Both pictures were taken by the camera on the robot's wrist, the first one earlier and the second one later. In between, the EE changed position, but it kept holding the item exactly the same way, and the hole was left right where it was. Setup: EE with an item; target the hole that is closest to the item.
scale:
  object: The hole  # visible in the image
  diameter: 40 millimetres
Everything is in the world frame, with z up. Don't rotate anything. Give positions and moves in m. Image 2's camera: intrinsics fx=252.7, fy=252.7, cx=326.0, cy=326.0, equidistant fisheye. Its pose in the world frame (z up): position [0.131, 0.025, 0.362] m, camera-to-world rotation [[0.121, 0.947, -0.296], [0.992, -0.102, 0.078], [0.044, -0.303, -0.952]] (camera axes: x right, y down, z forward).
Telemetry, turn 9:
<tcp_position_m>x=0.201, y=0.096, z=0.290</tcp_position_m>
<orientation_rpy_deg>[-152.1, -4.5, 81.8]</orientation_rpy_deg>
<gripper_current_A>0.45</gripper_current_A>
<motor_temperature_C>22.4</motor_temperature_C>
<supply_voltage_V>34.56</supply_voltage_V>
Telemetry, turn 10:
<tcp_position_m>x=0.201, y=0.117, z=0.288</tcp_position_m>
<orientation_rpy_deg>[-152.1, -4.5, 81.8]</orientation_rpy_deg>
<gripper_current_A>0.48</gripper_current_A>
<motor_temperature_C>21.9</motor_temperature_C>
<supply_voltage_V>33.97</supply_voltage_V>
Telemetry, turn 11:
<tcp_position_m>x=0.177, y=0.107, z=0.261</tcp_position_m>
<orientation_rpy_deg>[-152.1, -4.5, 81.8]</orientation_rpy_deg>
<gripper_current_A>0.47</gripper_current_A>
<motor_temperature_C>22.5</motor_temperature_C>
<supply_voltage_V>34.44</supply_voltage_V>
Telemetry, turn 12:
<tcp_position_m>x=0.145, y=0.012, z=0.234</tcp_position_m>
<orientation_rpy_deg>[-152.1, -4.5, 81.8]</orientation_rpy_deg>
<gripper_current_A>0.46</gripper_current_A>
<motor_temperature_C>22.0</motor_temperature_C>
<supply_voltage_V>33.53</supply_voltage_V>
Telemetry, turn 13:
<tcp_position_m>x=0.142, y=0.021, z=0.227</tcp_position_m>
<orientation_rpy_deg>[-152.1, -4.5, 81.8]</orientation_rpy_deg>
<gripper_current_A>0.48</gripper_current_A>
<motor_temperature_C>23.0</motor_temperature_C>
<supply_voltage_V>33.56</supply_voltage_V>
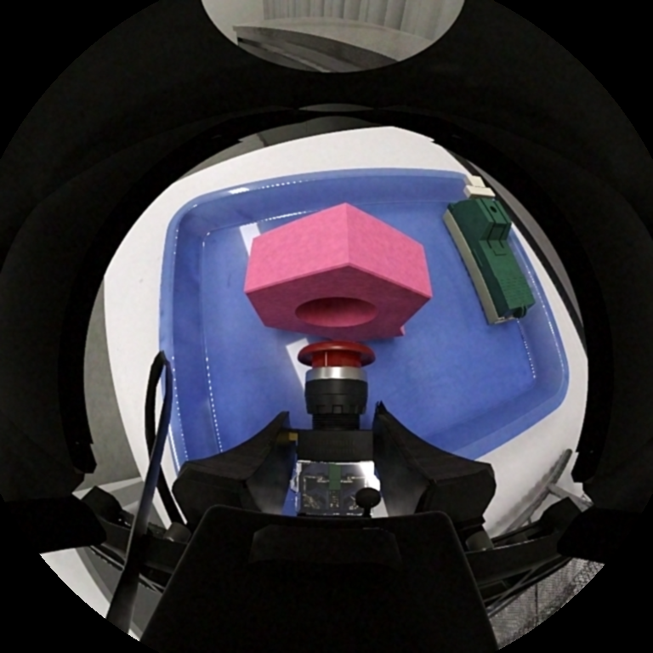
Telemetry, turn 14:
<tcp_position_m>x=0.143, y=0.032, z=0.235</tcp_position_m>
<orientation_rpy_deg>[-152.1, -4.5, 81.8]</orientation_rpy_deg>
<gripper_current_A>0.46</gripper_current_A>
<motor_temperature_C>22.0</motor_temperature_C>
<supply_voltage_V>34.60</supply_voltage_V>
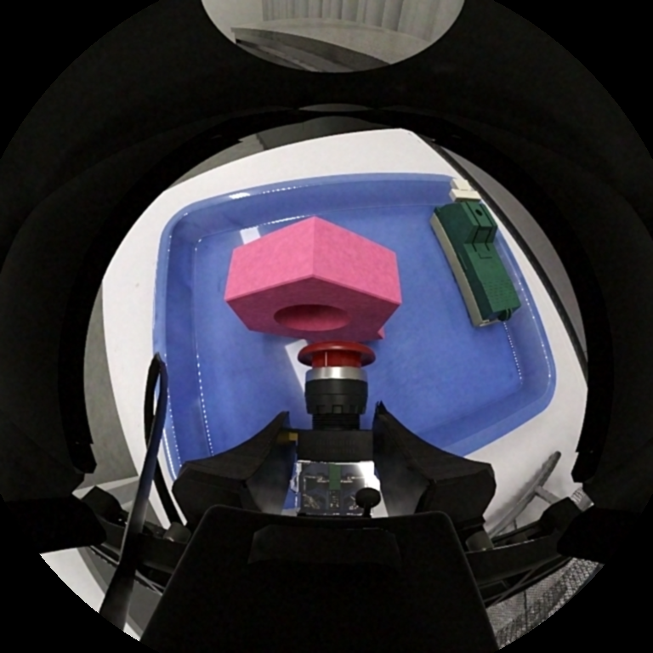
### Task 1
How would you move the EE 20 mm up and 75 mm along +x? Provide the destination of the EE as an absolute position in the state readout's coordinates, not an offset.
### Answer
x=0.218, y=0.032, z=0.255

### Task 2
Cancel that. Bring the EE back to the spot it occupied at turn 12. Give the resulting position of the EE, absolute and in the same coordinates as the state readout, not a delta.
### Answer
x=0.145, y=0.012, z=0.234
